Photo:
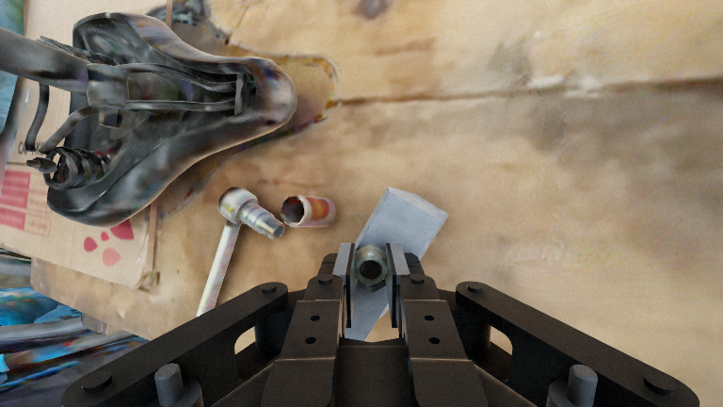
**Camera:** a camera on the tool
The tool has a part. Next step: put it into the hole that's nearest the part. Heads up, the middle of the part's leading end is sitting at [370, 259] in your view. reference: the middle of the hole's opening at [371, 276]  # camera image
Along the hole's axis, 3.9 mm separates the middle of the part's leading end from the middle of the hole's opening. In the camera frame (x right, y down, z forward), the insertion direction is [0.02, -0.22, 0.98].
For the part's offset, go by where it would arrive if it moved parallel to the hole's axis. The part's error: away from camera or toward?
Toward the camera.

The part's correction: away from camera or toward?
Away from the camera.

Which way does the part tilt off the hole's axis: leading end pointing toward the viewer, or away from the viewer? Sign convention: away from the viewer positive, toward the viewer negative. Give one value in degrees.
-4

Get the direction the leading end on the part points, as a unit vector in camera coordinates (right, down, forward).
[0.02, -0.28, 0.96]

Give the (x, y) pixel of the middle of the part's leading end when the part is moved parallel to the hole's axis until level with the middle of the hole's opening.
[370, 256]

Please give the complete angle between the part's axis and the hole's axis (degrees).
4°
